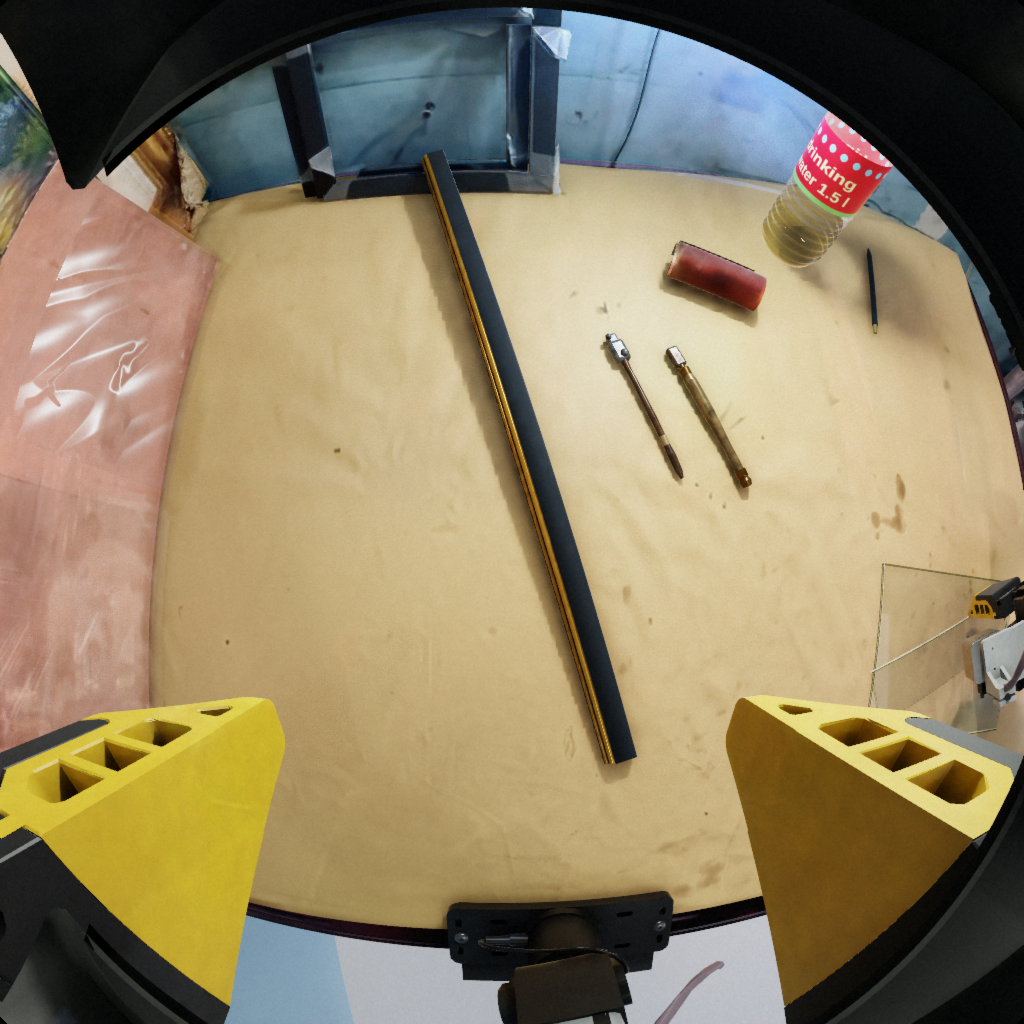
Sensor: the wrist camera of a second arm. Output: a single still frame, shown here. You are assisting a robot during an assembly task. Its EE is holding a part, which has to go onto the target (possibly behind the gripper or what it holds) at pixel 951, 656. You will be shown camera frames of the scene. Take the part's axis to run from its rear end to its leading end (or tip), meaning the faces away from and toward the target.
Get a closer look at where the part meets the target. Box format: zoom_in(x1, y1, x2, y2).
zoom_in(684, 470, 1024, 810)
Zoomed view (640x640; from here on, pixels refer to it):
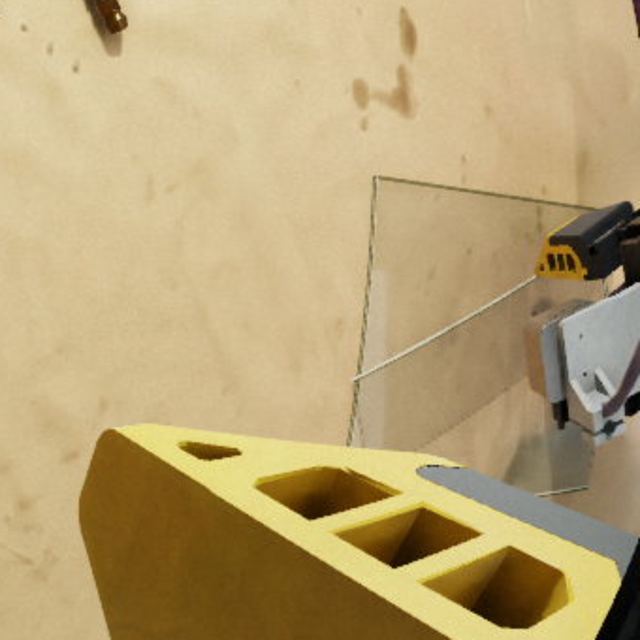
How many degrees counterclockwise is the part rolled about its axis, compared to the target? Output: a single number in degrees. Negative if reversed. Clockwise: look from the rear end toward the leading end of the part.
+19.9
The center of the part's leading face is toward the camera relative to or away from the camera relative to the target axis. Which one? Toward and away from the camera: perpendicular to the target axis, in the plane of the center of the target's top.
Toward
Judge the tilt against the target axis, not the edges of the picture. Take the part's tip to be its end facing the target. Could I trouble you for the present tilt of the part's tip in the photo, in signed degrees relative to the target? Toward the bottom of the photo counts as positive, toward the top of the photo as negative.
+3.1°
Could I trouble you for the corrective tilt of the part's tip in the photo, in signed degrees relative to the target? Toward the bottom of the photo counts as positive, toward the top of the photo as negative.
-3.1°
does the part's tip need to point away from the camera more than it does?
yes
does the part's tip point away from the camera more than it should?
no
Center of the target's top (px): (502, 351)
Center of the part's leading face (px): (501, 346)
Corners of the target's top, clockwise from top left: (373, 174), (614, 210), (587, 489), (333, 522)
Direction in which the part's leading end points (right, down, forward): [-0.04, 0.23, 0.97]
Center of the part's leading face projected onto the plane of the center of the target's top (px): (481, 345)
